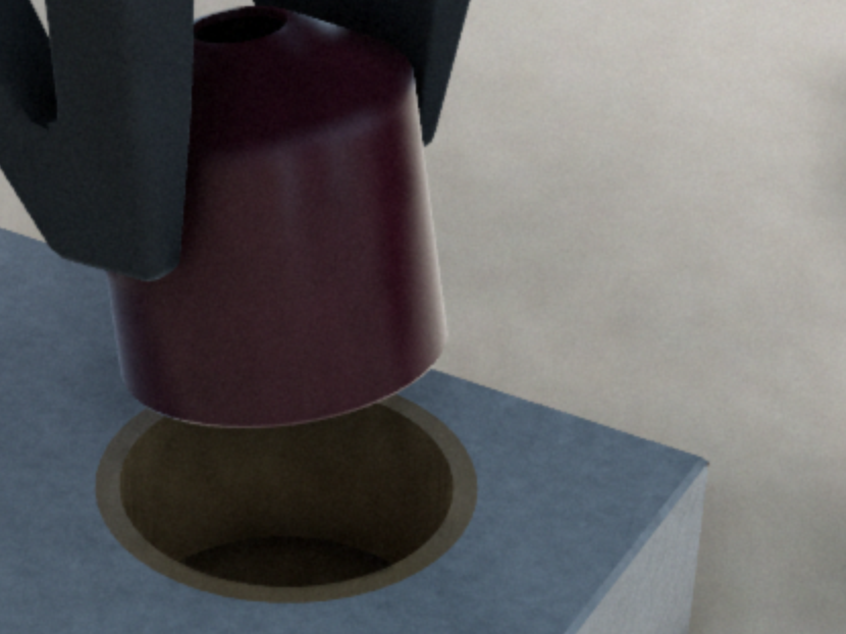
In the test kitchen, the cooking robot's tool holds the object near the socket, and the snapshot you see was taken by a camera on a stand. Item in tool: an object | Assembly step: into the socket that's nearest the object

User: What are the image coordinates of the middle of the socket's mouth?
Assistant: (286, 481)

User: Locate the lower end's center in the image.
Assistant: (284, 352)

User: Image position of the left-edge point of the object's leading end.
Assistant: (121, 370)

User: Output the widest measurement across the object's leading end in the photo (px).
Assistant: 329 px

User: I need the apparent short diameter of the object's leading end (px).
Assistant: 142 px

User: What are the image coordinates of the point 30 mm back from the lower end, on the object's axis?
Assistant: (240, 44)

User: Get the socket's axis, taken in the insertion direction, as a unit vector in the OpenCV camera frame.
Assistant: [-0.02, 0.78, 0.63]

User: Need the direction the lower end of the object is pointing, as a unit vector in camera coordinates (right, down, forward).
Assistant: [0.12, 0.86, 0.50]

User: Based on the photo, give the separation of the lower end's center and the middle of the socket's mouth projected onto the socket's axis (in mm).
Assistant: 14.6 mm

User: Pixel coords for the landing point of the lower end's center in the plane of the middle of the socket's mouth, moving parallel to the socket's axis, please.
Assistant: (283, 478)

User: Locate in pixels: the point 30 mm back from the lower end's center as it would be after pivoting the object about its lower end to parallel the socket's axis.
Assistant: (286, 64)

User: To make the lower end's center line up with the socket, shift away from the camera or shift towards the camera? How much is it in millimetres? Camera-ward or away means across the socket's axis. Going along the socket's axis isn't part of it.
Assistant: towards, 0.5 mm

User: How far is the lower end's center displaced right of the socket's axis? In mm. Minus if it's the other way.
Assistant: -0.3

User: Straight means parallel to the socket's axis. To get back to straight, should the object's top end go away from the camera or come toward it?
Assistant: Toward

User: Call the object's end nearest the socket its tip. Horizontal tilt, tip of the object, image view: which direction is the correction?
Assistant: Left

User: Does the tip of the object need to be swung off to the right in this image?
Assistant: No.

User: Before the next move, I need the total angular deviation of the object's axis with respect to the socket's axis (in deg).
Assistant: 12°
